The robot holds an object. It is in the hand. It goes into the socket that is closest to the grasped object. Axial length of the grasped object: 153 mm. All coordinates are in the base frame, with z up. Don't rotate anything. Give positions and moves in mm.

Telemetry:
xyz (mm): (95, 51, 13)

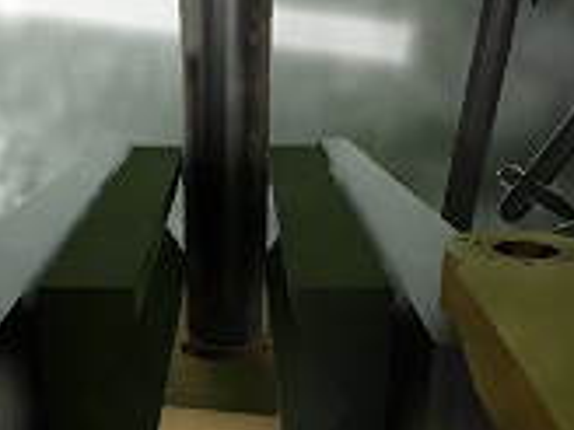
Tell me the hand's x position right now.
95 mm
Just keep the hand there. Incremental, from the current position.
(0, 0, 0)
